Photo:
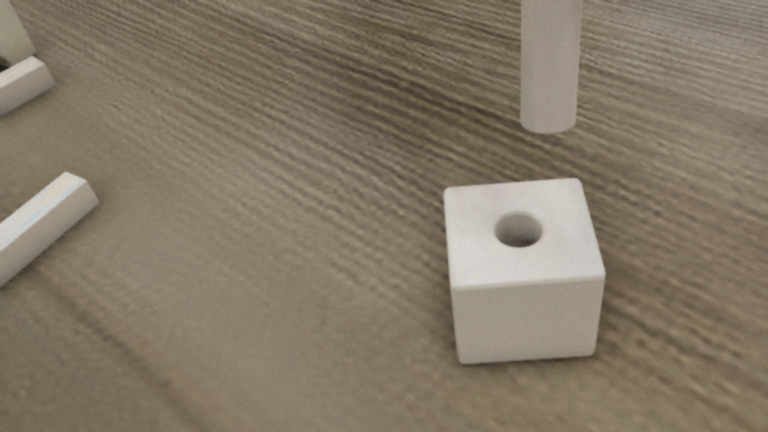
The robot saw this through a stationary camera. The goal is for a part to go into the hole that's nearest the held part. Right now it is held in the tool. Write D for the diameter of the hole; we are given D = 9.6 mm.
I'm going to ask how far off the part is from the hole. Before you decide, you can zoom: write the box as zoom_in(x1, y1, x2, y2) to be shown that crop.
zoom_in(348, 0, 768, 420)
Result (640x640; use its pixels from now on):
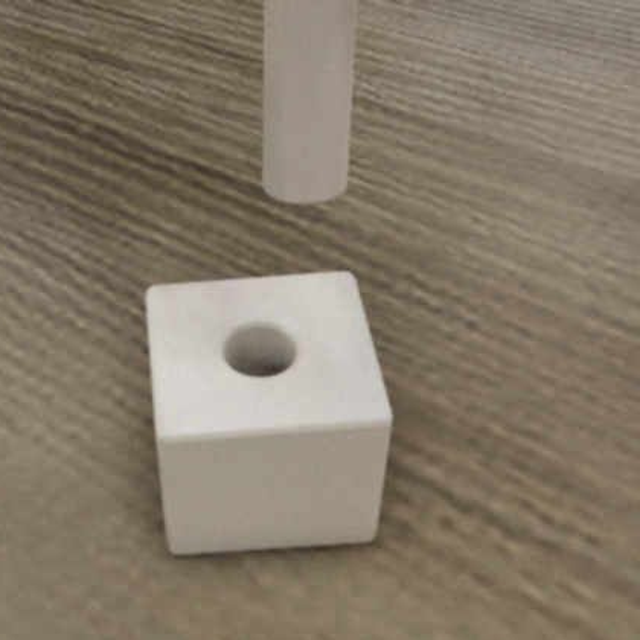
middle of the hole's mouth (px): (259, 346)
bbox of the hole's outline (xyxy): [221, 319, 298, 374]
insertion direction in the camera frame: [0.13, 0.70, 0.70]
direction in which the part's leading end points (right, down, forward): [0.10, 0.83, 0.55]
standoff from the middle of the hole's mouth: 33 mm
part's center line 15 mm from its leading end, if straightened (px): (309, 66)
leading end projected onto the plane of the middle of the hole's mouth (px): (296, 389)

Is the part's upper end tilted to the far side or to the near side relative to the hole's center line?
far side

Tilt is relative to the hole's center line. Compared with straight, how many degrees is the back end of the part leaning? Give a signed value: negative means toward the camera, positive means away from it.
+11°

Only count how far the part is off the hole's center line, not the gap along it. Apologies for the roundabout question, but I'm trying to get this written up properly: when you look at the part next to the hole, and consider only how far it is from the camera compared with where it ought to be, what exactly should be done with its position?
Move it farther from the camera

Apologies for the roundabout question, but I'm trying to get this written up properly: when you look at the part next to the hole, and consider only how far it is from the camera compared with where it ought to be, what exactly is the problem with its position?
It's too close to the camera
